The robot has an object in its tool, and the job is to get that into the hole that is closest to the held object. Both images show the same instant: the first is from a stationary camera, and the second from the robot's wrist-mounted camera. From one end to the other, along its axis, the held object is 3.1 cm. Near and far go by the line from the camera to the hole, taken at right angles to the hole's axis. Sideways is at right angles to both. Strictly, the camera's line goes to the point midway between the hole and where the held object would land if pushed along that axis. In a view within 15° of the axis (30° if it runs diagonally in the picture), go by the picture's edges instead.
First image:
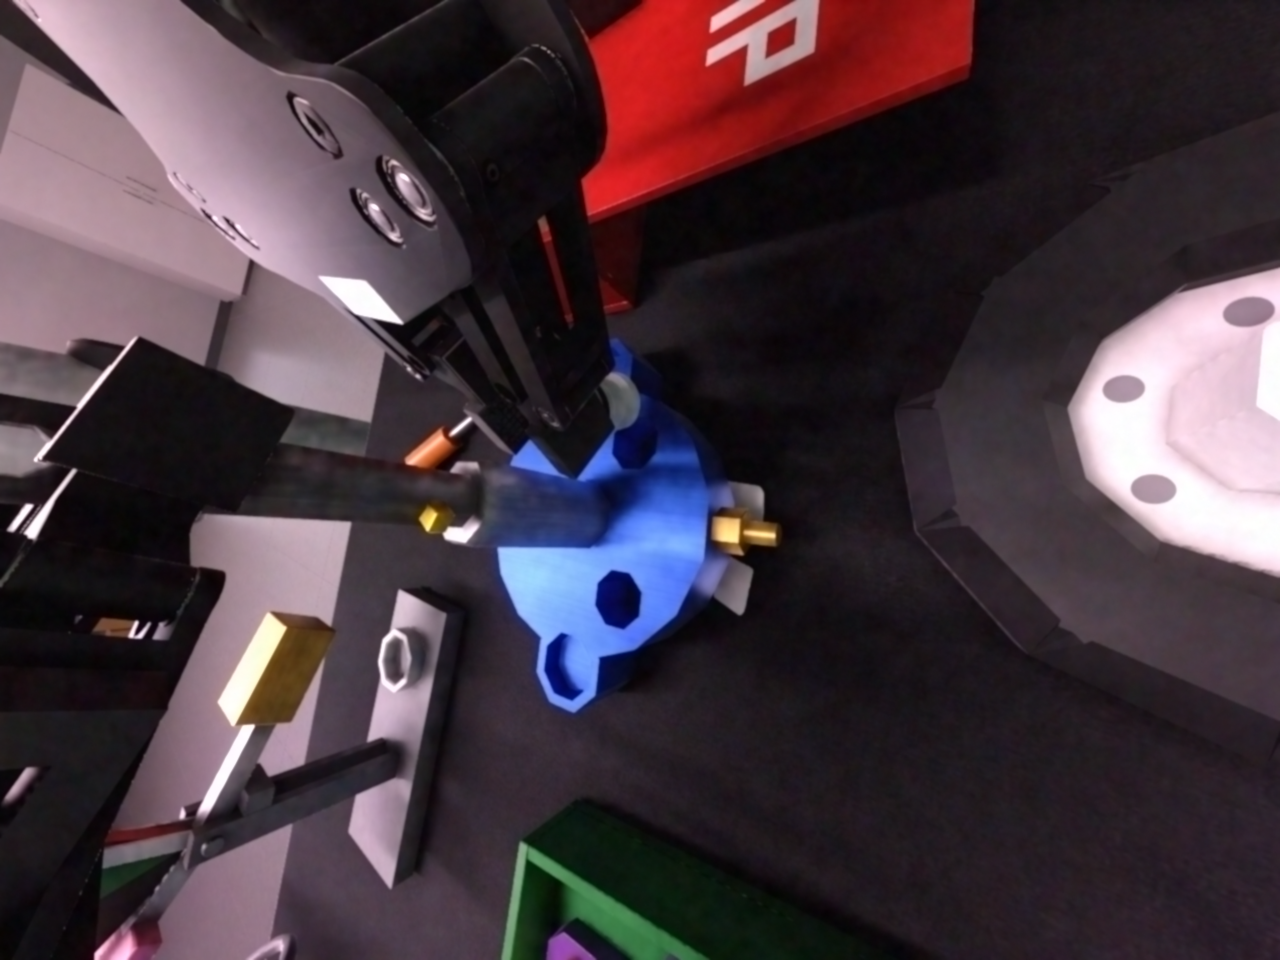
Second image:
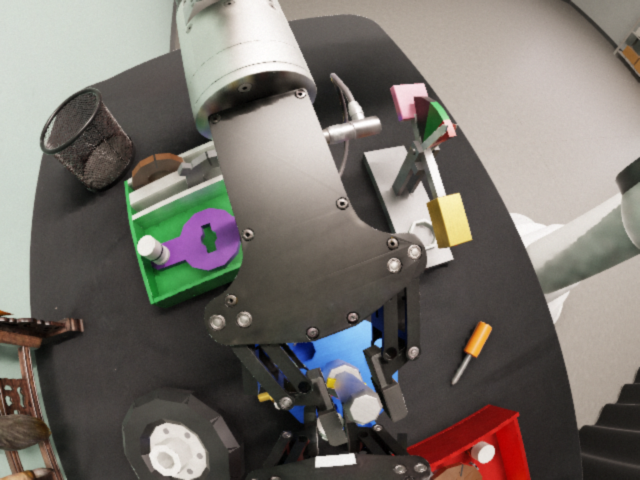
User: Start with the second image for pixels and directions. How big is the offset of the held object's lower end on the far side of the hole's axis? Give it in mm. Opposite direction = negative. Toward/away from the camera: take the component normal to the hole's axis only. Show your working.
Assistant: The second image: leading end at (330, 430), hole at (326, 412)
The first image: leading end at (620, 400), hole at (634, 443)
Let g be the gap along the axis, d the offset away from the second image's camera, and s the offset to the right in the second image
s ≈ 0.0 mm
In the second image it looks 14.3 mm out along the axis: 0.24 g + 0.97 d = 14.3
In the first image it looks 9.2 mm out along the axis: 0.59 g + 0.13 d + 0.79 s = 9.2
Solving: g = 13.1 mm, d = 11.5 mm
Final answer: 11.5
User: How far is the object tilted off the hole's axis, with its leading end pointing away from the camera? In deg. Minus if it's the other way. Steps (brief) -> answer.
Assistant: Leading end at (330, 430)
10 mm back along its center line: (330, 428)
If it were straight, that would be at (331, 433)
The difference has a component of 5.6 px closer to the camera
At about 1.25 px/mm, that's 5.6 / 1.25 = 4.5 mm
Its tail end leans asin(4.5 / 10) = 27° that way, so its leading end points farther from the camera
Final answer: 27
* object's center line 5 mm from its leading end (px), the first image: (610, 402)
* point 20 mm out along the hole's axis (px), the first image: (598, 429)
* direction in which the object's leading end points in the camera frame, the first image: [0.61, -0.30, 0.73]
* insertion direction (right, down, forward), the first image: [0.54, 0.15, 0.83]
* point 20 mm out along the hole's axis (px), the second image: (328, 418)
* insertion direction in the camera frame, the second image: [-0.02, 0.33, 0.94]
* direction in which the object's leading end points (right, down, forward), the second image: [0.04, 0.72, 0.70]
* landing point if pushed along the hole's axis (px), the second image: (329, 425)
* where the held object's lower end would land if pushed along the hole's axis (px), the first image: (642, 411)
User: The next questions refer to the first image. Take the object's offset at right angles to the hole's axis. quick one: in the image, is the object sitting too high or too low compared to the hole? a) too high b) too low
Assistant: a
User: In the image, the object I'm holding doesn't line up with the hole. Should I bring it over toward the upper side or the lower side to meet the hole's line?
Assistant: lower
